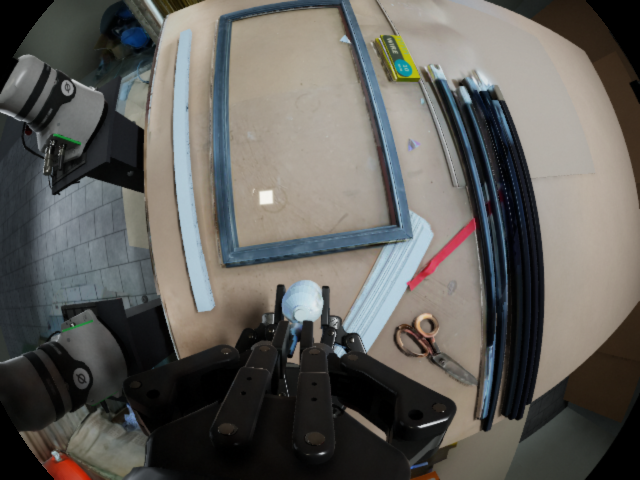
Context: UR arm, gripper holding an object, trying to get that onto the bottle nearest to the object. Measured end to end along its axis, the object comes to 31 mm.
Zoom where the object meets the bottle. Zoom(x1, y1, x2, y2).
zoom(240, 290, 340, 390)
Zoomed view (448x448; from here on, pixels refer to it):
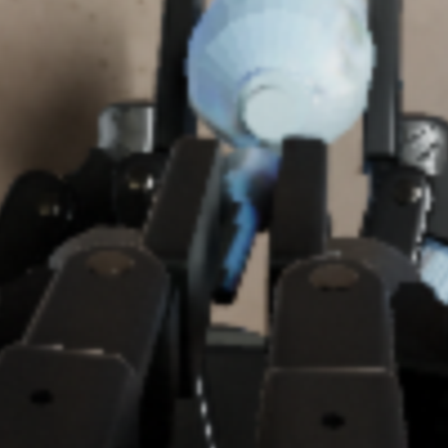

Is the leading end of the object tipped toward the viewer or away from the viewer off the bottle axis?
toward

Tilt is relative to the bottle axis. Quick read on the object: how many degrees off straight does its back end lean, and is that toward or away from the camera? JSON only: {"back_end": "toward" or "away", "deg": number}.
{"back_end": "away", "deg": 7}
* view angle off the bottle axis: 17°
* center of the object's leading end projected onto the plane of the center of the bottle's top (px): (263, 134)

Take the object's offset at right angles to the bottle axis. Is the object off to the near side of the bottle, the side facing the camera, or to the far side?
far

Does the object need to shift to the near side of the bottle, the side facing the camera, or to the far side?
near
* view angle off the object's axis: 27°

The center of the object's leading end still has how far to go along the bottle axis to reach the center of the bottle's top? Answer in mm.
Hard to tell from this far: roughly 23 to 43 mm. A closer look would help.
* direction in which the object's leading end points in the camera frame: [0.03, -0.09, 1.00]
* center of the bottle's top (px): (270, 114)
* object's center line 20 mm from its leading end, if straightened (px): (240, 236)
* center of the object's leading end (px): (252, 185)
